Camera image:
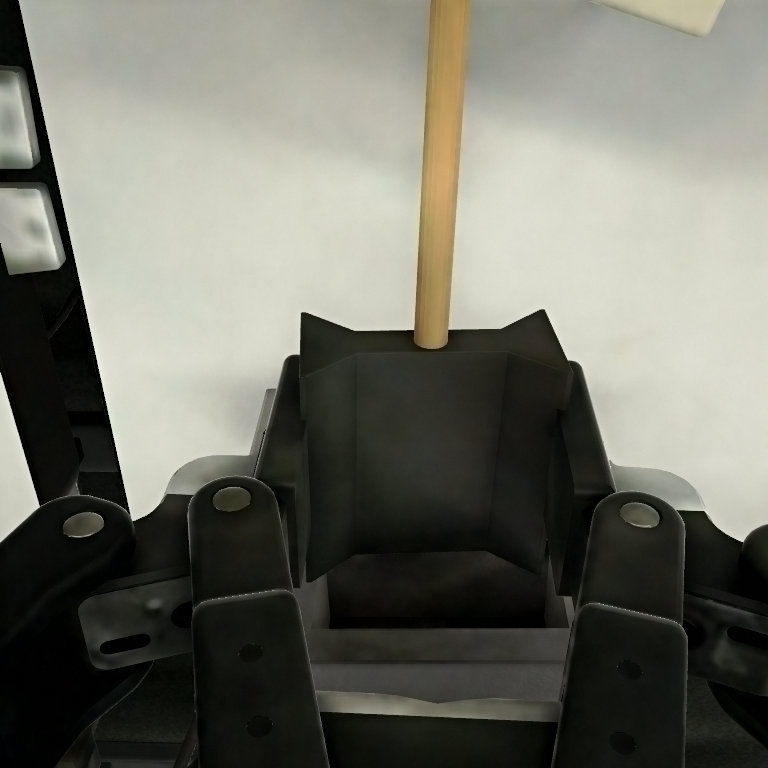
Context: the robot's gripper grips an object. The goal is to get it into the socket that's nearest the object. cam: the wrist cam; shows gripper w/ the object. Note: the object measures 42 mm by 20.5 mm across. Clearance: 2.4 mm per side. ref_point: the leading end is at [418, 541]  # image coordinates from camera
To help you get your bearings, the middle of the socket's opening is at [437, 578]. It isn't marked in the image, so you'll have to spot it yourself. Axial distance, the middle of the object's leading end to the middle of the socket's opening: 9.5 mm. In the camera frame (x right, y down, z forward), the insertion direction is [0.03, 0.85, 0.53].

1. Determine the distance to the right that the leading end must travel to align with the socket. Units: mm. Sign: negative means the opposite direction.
4

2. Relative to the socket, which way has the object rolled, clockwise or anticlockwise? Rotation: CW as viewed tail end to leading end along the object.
anticlockwise

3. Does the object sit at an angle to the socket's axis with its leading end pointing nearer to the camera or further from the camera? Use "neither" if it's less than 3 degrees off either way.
neither

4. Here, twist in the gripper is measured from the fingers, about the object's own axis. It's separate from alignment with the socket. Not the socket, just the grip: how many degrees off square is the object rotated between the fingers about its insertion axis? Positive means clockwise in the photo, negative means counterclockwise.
-6°

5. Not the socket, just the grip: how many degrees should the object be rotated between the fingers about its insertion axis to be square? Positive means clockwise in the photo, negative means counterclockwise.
6°

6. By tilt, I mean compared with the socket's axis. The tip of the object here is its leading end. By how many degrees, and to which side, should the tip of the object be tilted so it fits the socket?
3° to the right

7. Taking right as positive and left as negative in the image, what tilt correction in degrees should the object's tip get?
3°

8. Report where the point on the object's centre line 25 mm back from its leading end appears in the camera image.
[425, 433]

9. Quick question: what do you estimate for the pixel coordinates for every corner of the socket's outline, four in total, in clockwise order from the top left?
[322, 535], [551, 534], [569, 628], [311, 628]

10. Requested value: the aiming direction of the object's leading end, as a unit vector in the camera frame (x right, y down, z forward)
[-0.02, 0.84, 0.55]

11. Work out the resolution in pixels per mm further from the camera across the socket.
3.7

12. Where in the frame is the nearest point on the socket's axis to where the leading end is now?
[437, 541]

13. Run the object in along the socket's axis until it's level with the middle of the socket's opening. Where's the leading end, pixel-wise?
[419, 578]
